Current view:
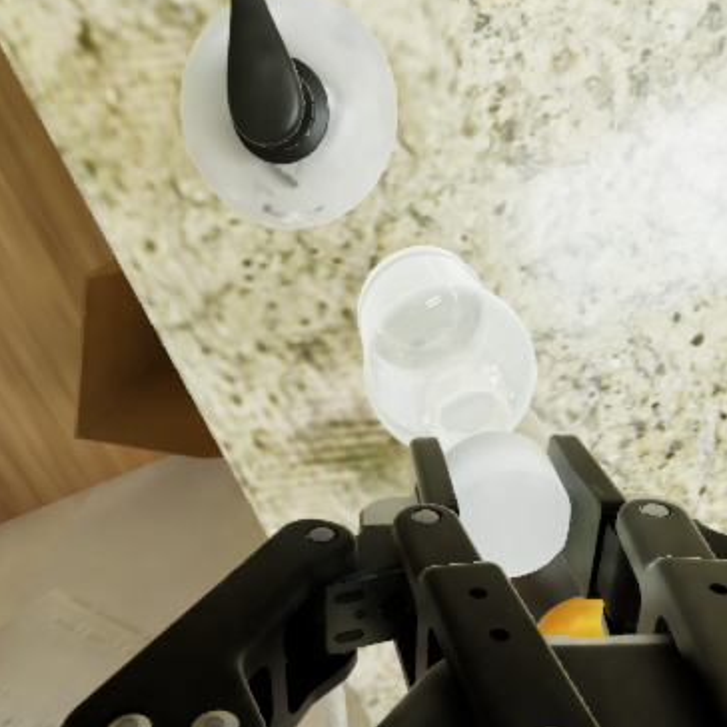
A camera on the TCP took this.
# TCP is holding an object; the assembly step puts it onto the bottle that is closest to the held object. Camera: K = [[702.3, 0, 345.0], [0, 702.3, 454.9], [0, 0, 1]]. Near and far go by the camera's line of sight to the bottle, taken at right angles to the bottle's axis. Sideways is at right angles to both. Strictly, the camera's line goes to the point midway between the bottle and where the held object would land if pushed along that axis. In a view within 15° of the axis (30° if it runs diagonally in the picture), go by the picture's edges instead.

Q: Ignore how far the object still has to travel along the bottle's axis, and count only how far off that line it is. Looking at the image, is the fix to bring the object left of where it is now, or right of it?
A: The fix is to bring it right.
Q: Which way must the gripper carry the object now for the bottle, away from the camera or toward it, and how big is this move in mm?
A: Away from the camera, 1.4 mm.
